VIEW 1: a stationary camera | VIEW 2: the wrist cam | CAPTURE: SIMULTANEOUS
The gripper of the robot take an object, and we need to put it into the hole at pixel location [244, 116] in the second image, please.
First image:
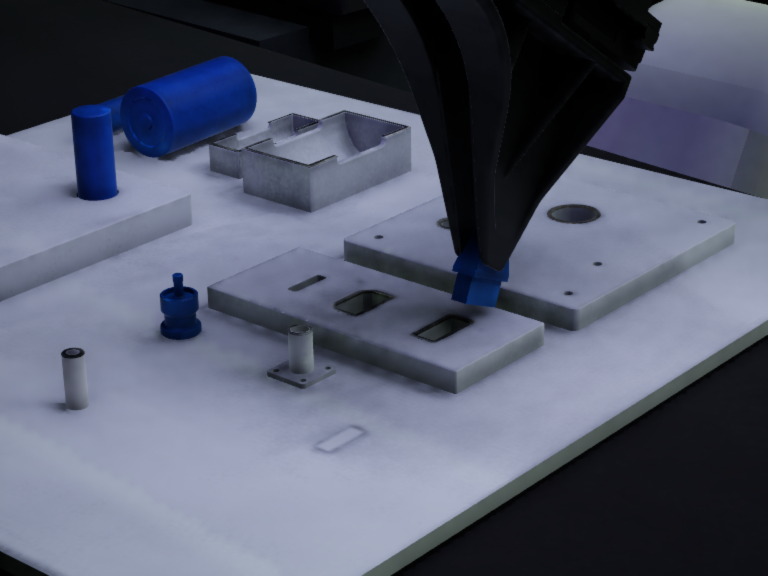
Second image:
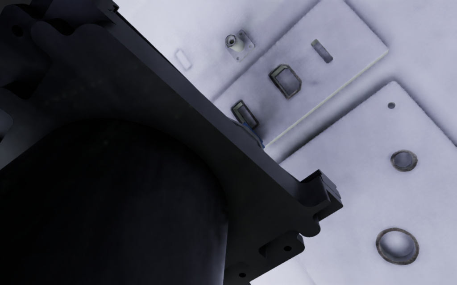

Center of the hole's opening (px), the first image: (442, 328)
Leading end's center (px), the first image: (473, 303)
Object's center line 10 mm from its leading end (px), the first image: (480, 275)
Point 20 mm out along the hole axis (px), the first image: (442, 275)
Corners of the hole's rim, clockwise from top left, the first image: (414, 334), (451, 315), (470, 321), (434, 341)
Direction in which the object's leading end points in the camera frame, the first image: [-0.24, 0.97, 0.09]
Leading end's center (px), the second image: (250, 134)
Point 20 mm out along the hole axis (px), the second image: (231, 115)
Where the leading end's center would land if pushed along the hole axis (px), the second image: (253, 134)
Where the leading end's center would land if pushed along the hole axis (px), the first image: (473, 316)
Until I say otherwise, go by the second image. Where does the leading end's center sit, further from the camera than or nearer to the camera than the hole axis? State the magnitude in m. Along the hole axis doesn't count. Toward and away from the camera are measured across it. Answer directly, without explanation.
Nearer, 0.007 m
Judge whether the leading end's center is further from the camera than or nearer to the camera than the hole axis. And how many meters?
Nearer, 0.007 m
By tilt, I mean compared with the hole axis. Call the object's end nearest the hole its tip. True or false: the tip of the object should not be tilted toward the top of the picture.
True
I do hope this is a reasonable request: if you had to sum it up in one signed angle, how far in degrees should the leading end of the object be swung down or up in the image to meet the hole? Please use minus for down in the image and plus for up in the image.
-18°
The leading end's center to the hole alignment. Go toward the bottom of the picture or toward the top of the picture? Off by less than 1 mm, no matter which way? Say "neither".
Up
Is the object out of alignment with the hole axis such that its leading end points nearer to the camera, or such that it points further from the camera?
Further
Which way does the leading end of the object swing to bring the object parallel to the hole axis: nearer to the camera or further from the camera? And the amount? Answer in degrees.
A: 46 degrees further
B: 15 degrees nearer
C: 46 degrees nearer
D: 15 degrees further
B
